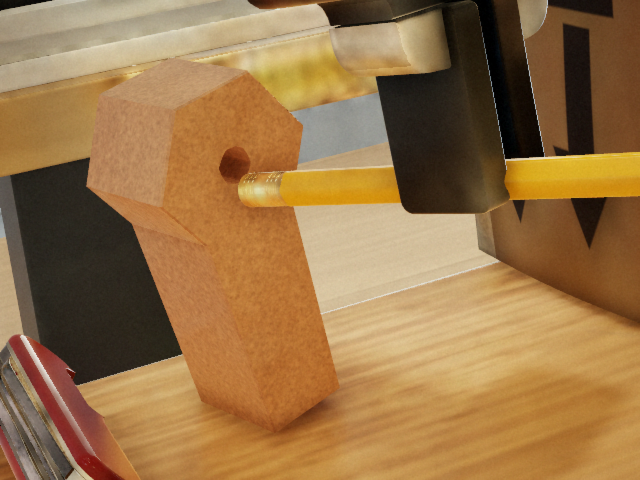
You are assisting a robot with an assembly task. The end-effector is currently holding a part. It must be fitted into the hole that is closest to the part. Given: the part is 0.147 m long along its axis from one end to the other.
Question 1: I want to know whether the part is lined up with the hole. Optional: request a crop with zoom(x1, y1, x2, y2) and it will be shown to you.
zoom(130, 80, 360, 310)
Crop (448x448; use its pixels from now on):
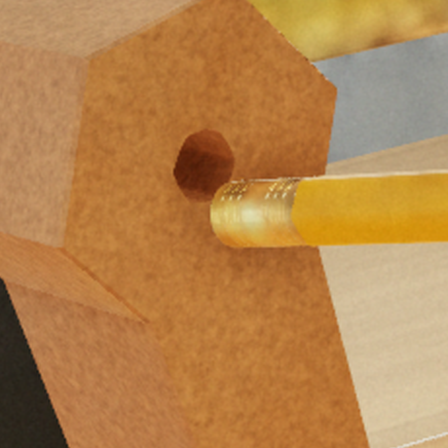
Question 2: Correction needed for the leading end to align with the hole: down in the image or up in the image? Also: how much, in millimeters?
4.2 mm up
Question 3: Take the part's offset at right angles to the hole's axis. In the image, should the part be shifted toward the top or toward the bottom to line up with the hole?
Toward the top
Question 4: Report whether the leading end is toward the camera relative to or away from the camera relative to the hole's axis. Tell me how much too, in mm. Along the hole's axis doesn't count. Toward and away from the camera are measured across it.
2.9 mm toward
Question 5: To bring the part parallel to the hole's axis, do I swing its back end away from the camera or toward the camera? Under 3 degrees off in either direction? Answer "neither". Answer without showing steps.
neither
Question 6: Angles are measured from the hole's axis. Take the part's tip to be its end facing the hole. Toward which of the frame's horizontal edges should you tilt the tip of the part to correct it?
Toward the top edge
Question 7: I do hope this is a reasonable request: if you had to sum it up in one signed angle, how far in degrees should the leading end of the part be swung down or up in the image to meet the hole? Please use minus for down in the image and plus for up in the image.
+11°
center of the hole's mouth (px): (204, 166)
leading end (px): (235, 212)
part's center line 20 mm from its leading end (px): (360, 207)
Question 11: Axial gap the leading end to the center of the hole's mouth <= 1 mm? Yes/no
no
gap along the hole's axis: 10.9 mm
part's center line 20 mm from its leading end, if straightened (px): (351, 242)
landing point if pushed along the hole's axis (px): (175, 197)
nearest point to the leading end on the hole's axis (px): (264, 180)
